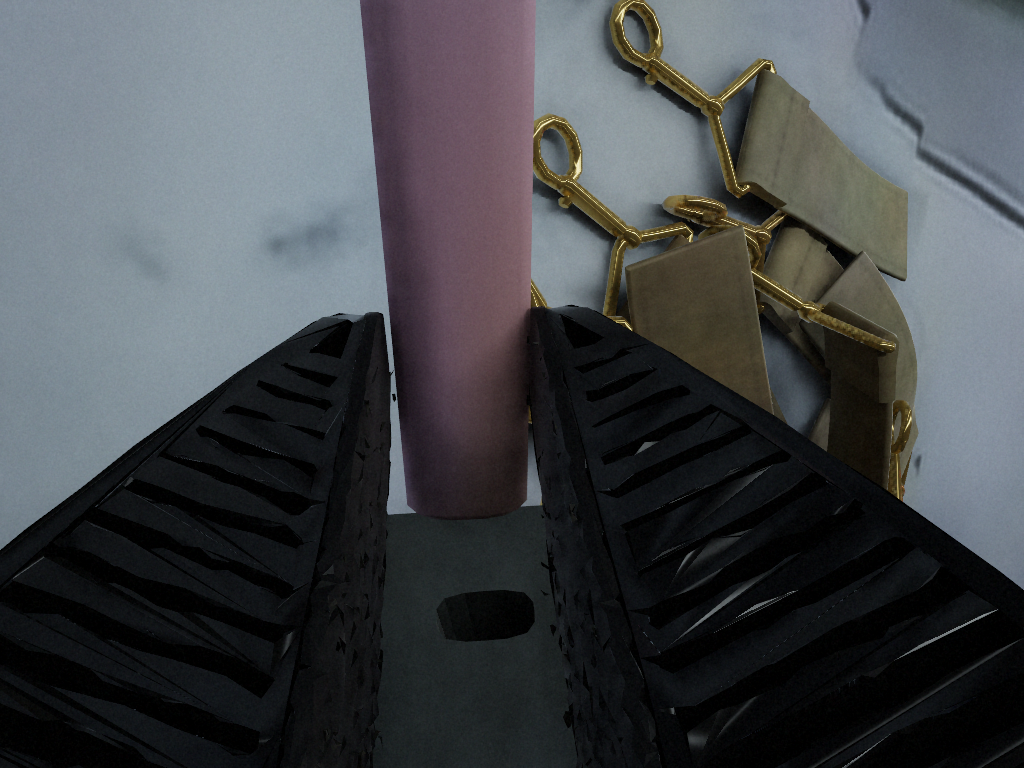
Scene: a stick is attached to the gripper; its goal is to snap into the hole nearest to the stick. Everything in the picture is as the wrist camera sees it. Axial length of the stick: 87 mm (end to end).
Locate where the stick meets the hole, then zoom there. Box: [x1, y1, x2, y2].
[210, 140, 820, 750]
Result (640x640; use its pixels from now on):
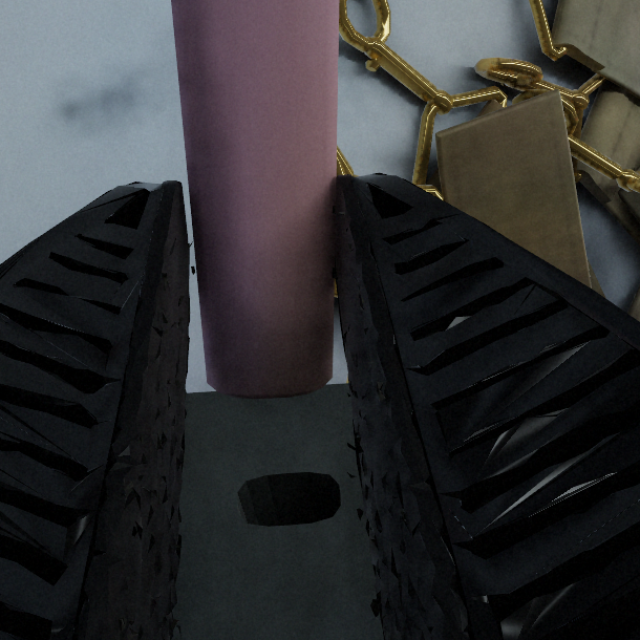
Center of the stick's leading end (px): x=270, y=383
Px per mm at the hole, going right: 8.2
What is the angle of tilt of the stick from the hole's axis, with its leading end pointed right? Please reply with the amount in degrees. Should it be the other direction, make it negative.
-6
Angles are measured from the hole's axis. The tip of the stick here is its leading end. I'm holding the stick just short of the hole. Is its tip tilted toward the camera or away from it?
Toward the camera.
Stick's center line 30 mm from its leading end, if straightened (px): x=237, y=212
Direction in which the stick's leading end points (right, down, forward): [0.00, 0.77, 0.64]
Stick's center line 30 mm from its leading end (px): x=260, y=116
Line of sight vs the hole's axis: 18°
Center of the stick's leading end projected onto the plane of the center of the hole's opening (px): x=291, y=492
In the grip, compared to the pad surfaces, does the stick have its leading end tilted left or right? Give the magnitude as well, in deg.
0°
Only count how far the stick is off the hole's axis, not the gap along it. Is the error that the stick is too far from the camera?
Yes
